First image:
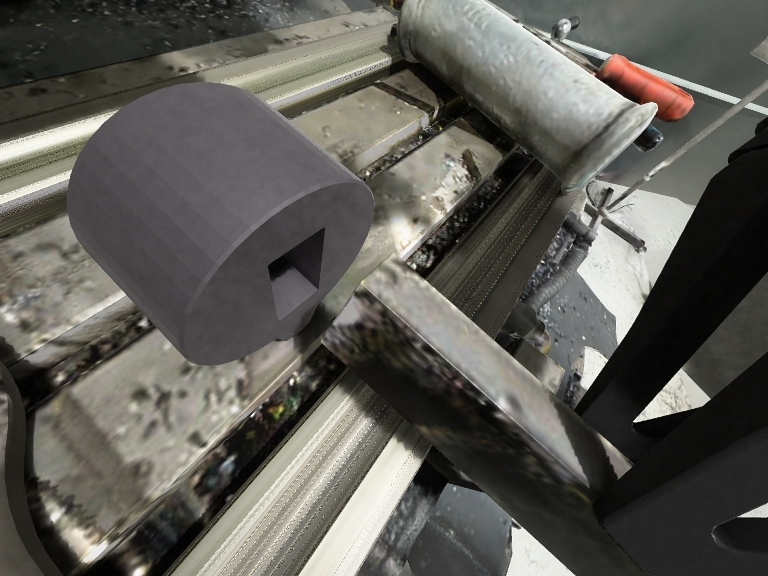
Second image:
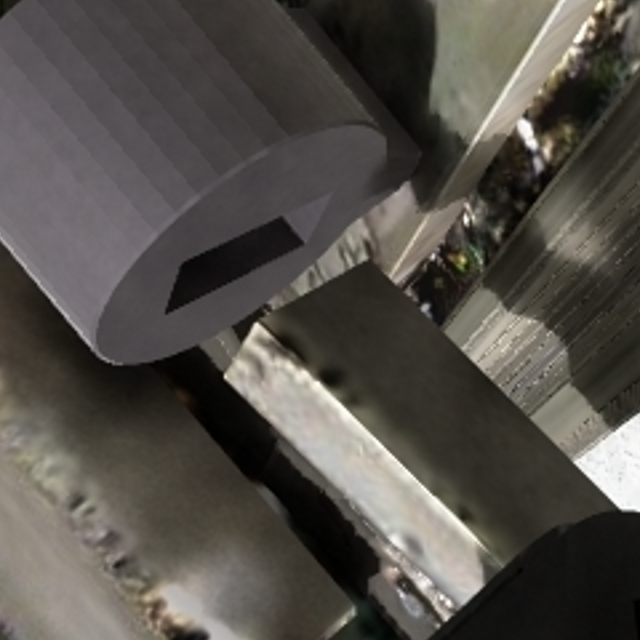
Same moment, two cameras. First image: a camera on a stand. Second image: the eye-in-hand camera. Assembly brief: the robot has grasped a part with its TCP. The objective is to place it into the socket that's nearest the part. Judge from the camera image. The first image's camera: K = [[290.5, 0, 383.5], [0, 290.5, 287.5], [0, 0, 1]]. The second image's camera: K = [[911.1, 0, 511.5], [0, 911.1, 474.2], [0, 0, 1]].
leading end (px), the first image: [353, 300]
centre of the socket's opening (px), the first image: [298, 280]
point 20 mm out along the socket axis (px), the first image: [352, 330]
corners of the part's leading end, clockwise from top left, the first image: [359, 281], [394, 250], [349, 311], [319, 341]
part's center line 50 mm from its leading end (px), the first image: [500, 432]
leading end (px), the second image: [298, 314]
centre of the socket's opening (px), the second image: [250, 252]
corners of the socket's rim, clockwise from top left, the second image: [181, 262], [333, 191], [306, 244], [163, 315]
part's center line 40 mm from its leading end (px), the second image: [469, 483]
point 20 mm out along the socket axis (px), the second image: [324, 342]
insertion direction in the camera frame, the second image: [-0.64, -0.77, -0.03]
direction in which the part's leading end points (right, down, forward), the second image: [-0.71, -0.70, -0.04]
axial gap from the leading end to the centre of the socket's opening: 15.0 mm
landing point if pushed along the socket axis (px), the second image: [241, 244]
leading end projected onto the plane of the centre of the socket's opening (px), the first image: [313, 263]
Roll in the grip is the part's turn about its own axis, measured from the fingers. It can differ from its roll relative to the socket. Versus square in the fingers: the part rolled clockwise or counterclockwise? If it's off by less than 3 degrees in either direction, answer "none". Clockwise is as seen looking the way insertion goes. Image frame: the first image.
counterclockwise
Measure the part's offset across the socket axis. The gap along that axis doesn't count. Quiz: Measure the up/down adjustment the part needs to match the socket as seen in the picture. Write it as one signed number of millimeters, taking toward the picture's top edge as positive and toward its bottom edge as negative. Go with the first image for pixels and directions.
-5.9 mm
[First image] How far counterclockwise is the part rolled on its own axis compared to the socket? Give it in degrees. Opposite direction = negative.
-13
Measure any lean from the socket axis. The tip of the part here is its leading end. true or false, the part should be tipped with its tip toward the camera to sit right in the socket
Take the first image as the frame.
false
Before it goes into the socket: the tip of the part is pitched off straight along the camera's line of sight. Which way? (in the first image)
Toward the lens
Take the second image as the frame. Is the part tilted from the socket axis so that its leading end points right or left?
left
